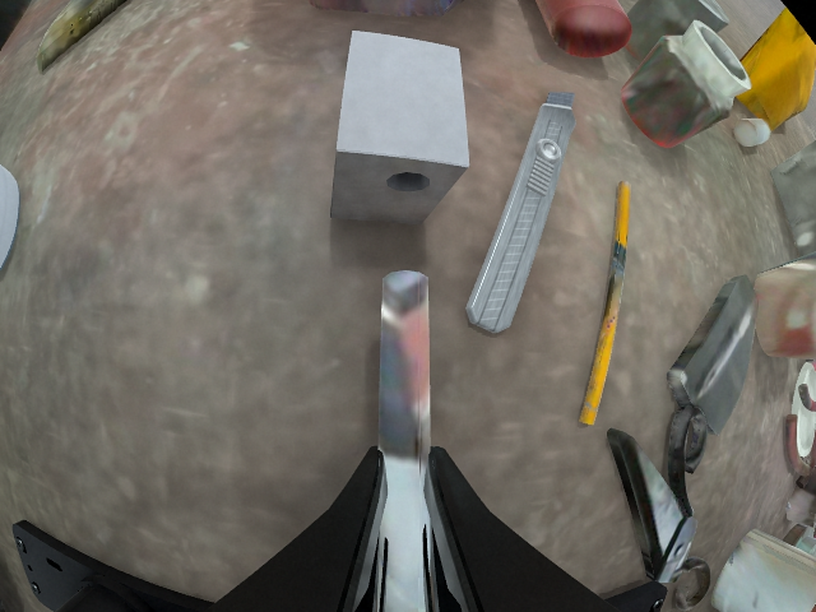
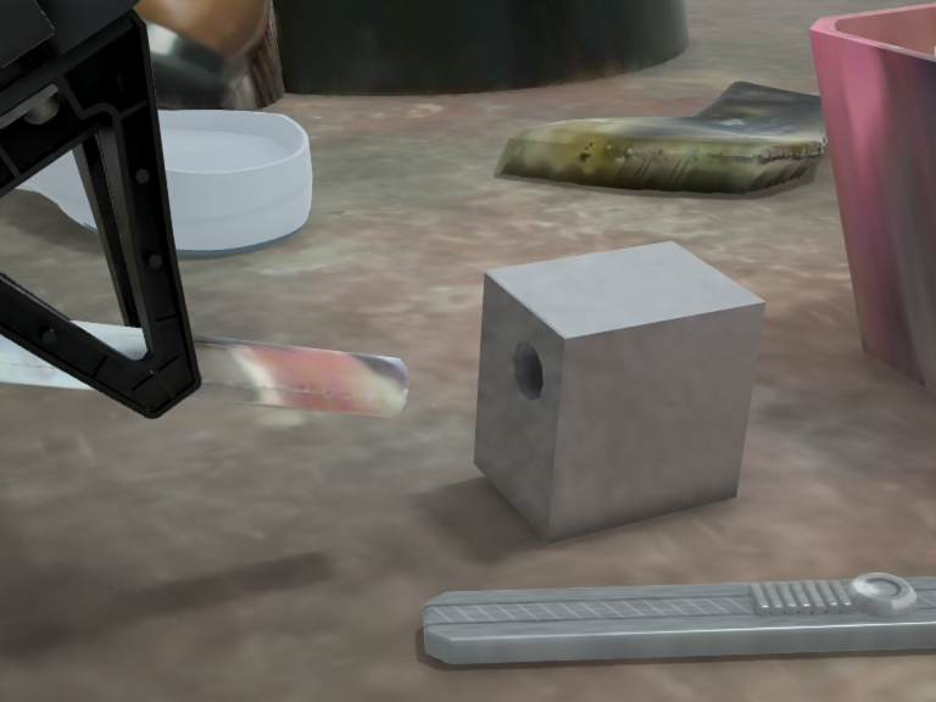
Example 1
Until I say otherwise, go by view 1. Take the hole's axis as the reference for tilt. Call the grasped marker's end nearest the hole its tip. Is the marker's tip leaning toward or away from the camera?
It's leaning away from the camera.

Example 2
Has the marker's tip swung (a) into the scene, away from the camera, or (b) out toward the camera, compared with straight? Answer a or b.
a

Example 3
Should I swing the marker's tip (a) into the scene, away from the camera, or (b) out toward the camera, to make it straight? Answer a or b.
b

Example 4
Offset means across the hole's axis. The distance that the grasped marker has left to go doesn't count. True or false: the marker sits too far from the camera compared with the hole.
False

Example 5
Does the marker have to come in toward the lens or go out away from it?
out

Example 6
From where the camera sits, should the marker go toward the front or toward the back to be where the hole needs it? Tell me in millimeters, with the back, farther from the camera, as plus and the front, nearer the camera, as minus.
+1.7 mm
